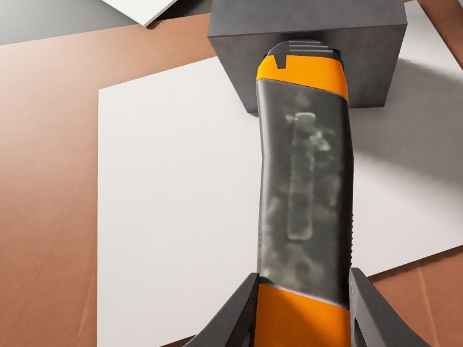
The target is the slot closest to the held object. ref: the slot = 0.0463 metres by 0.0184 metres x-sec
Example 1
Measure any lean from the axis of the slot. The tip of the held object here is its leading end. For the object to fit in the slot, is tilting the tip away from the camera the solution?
No

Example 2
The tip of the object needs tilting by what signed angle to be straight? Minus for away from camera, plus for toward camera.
+5°

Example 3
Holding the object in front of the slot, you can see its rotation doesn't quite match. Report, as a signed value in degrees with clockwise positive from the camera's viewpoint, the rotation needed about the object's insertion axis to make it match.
-4 degrees

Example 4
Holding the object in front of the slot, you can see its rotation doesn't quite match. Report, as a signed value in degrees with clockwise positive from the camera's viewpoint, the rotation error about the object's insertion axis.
+4 degrees

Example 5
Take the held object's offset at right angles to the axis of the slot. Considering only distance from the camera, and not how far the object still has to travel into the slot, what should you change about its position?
Move it farther from the camera
